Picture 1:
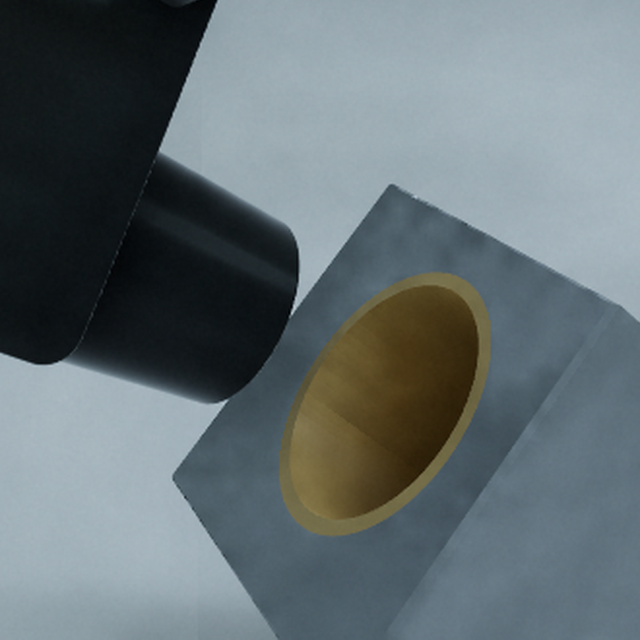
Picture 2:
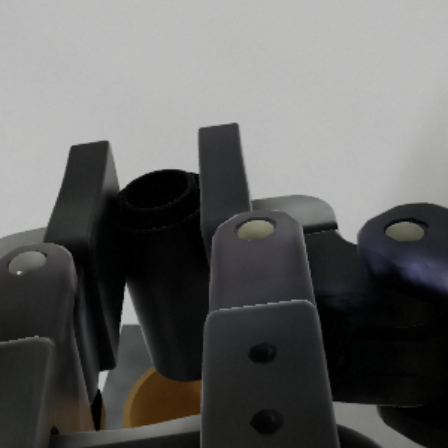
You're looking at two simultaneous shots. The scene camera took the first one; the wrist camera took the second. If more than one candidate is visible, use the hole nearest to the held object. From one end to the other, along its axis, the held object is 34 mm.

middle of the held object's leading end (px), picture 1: (242, 310)
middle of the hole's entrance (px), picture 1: (380, 396)
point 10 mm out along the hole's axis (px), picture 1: (303, 339)
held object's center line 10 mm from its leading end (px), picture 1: (145, 269)
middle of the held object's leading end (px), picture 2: (195, 350)
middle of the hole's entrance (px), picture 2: (185, 406)
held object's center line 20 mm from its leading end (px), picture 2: (173, 256)
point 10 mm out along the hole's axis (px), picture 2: (175, 371)
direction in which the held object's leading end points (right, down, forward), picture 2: [0.19, 0.94, 0.30]
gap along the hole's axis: 14.1 mm
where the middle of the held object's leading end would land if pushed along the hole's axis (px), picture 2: (209, 401)
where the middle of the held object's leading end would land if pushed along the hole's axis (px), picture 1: (350, 389)
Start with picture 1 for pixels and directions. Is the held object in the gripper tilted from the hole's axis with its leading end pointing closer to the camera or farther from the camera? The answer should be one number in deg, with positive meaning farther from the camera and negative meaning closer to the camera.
2
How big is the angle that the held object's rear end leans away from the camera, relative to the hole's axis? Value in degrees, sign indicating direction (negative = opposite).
-2
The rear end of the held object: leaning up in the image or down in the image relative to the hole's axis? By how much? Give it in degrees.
11° down
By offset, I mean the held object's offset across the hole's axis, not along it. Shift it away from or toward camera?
Toward
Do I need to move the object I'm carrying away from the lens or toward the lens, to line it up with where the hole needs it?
I need to move it toward the lens.
